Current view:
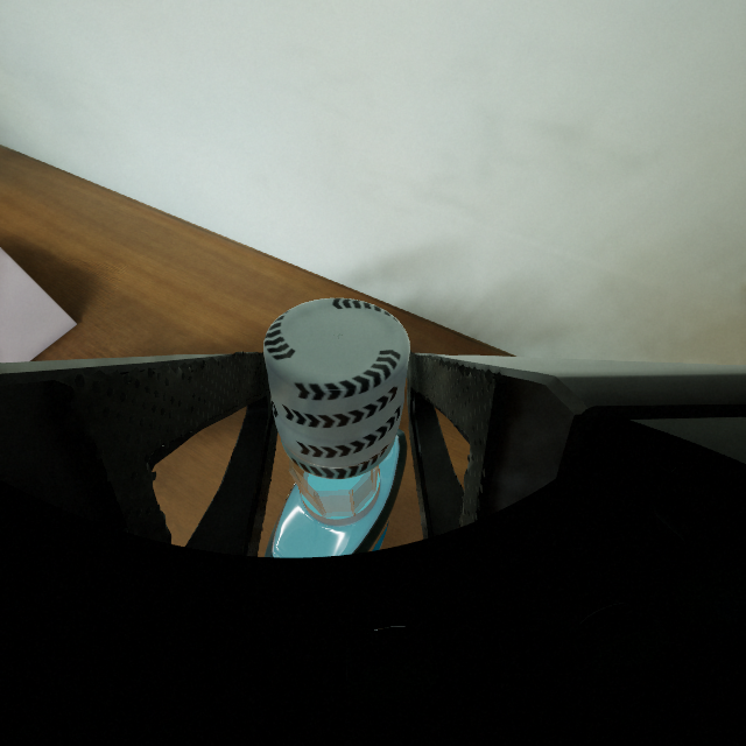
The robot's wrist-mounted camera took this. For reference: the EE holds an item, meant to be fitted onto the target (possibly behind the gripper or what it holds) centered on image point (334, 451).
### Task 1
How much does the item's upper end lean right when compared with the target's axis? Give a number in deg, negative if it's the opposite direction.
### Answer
5

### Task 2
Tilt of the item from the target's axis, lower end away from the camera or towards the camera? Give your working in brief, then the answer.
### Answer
If it were straight, the item would be seen about 26° from end-on
It's seen about 35° from end-on
Its upper end leans 35 - 26 = 9° away from the camera, so its lower end points towards the camera
Answer: Towards

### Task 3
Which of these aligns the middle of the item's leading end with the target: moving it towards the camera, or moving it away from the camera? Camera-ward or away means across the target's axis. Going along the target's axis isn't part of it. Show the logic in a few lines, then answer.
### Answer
Lower end at [339, 427], target at [334, 451]
Gap along the axis ≈ 3.6 mm
Pushed straight on, it lands at [340, 433]
Its miss has a component of 16.5 px away from the camera
Scale that way ≈ 3.21 px/mm
Offset = 16.5 / 3.21 = 5.1 mm
Answer: Towards

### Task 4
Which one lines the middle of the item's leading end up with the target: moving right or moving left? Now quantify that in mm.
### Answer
2.6 mm left

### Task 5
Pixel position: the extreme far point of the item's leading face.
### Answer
[331, 386]

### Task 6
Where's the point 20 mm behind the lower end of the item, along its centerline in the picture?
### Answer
[338, 379]

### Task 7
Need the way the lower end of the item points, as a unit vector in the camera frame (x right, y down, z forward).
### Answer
[-0.07, 0.70, 0.71]

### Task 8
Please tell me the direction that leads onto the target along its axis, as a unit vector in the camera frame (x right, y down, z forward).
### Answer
[-0.02, 0.58, 0.81]
